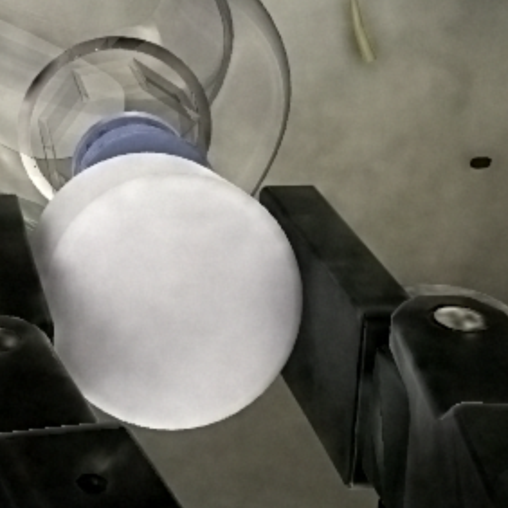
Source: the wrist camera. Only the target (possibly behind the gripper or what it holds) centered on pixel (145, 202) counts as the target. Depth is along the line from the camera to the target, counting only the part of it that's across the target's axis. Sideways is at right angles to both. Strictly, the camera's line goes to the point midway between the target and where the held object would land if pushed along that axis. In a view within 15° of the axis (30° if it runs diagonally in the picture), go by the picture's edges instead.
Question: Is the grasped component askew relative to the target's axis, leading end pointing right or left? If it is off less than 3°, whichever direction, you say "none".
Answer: Left
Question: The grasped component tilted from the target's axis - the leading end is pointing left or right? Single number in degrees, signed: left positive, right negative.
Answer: 7
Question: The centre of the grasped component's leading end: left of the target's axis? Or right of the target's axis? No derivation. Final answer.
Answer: Left
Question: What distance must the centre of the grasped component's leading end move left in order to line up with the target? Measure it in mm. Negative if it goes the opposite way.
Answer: -3.6
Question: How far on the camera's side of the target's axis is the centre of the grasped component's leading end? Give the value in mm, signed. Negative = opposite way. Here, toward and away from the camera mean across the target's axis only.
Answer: -4.9
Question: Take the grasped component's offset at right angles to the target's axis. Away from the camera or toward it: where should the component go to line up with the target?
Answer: Toward it
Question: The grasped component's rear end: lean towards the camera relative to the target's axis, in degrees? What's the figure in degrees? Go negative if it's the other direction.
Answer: 9
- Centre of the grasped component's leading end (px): (145, 271)
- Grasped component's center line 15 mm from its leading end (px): (170, 299)
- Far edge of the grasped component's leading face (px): (191, 379)
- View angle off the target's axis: 22°
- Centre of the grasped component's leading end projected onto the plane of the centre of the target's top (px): (133, 241)
